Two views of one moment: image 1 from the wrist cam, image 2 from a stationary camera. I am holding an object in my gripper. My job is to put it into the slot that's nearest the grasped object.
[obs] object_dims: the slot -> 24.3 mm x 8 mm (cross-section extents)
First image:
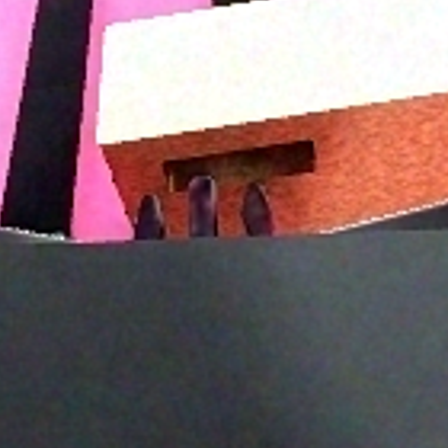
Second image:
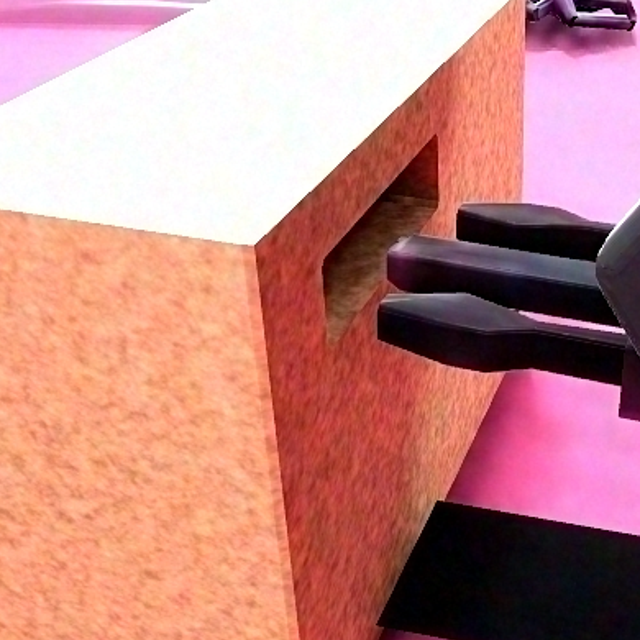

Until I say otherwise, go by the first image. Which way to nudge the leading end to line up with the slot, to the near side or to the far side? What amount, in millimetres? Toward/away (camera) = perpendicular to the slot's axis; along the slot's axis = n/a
0.3 mm to the far side

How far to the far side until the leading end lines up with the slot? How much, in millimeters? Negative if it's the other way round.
0.3

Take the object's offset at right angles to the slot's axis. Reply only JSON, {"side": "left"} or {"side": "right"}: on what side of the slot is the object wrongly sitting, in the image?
{"side": "left"}

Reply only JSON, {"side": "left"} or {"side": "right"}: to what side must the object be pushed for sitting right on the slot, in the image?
{"side": "right"}

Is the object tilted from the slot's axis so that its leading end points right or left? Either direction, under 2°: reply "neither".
neither

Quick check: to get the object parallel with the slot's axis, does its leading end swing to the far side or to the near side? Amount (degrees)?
1° to the far side

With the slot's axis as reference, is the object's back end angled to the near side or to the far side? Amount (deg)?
1° to the far side

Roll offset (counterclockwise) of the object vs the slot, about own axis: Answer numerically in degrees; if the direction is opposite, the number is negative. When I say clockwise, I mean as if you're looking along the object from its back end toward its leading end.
-3

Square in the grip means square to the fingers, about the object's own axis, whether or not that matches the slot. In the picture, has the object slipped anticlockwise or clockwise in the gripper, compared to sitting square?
anticlockwise

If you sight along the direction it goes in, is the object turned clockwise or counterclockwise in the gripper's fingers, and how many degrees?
Counterclockwise, 6 degrees
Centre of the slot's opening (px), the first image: (240, 166)
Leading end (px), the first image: (202, 182)
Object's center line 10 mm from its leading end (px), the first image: (204, 234)
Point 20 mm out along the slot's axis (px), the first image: (249, 273)
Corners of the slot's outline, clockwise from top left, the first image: (160, 161), (312, 138), (317, 171), (171, 193)
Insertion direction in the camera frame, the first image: [-0.04, -0.66, 0.75]
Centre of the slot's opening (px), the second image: (388, 230)
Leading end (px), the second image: (394, 259)
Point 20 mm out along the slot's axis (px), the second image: (621, 263)
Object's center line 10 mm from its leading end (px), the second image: (517, 280)
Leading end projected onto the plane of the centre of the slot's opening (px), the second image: (358, 254)
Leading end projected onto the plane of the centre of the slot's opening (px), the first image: (201, 167)

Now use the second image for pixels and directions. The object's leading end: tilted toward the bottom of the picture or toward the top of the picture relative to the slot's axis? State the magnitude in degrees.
1° up
